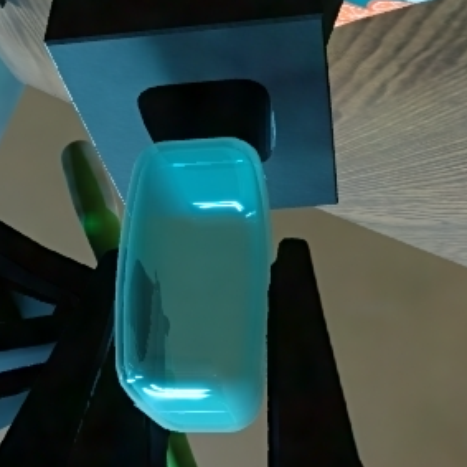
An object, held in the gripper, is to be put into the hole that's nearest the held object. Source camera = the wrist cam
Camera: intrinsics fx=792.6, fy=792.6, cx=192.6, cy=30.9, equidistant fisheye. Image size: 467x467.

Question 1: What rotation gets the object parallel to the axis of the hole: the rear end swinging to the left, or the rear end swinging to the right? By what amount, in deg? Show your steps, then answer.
Leading end at (207, 173)
30 mm back along its center line: (197, 372)
If it were straight, that would be at (200, 374)
The difference has a component of 3.5 px to the left
At about 8.08 px/mm, that's 3.5 / 8.08 = 0.4 mm
Its rear end leans asin(0.4 / 30) = 1° that way, so its leading end points to the right
Answer: right, 1 degree

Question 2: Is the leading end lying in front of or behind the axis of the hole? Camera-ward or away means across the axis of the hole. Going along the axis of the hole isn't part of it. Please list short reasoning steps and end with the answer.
Leading end at (207, 173), hole at (210, 128)
Gap along the axis ≈ 10.5 mm
Pushed straight in, it lands at (209, 114)
Its miss has a component of 14.1 px toward the viewer
Scale that way ≈ 3.81 px/mm
Offset = 14.1 / 3.81 = 3.7 mm
Answer: in front
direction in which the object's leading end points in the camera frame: [0.05, -0.72, 0.69]
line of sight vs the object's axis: 57 degrees
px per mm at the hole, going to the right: 6.5
